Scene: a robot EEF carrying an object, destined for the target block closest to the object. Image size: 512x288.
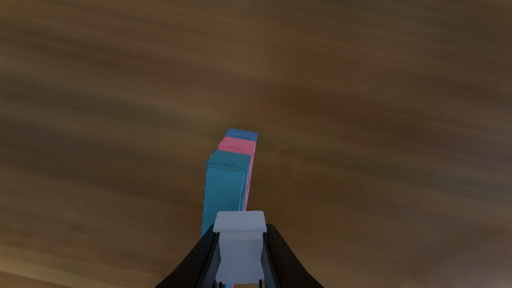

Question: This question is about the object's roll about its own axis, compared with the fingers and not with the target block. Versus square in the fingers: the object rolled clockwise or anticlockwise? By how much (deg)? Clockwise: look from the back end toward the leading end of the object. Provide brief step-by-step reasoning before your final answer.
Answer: Across its leading end, its midline runs from (217, 232) to (263, 231)
Square in the fingers, that would run from (217, 232) to (263, 232)
So it's rolled about 1° anticlockwise
So: anticlockwise, 1°
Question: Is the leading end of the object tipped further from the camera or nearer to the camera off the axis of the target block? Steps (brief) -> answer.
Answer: If it were straight, the object would be seen about 39° from end-on
It's seen about 28° from end-on
Its back end leans 39 - 28 = 11° nearer to the camera, so its leading end points further from the camera
So: further
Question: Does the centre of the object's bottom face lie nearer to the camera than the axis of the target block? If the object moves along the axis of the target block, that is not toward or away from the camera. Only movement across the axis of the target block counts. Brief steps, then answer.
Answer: Leading end at (240, 232), target block at (221, 205)
Gap along the axis ≈ 10.3 mm
Pushed straight on, it lands at (243, 218)
Its miss has a component of 5.8 px further from the camera
Scale that way ≈ 1.77 px/mm
Offset = 5.8 / 1.77 = 3.3 mm
So: no
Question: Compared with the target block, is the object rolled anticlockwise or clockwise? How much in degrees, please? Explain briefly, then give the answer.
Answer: Across its leading end, its midline runs from (217, 232) to (263, 231)
Matched to the target block, that would run from (218, 229) to (263, 234)
So it's rolled about 8° anticlockwise
So: anticlockwise, 8°
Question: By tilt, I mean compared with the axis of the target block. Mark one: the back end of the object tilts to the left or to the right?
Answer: right
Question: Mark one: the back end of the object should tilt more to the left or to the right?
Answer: left
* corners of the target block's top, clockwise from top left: (206, 167), (244, 173), (235, 240), (200, 234)
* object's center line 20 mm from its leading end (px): (239, 260)
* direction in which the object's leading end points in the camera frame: [-0.05, -0.13, 0.99]
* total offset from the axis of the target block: 12.4 mm
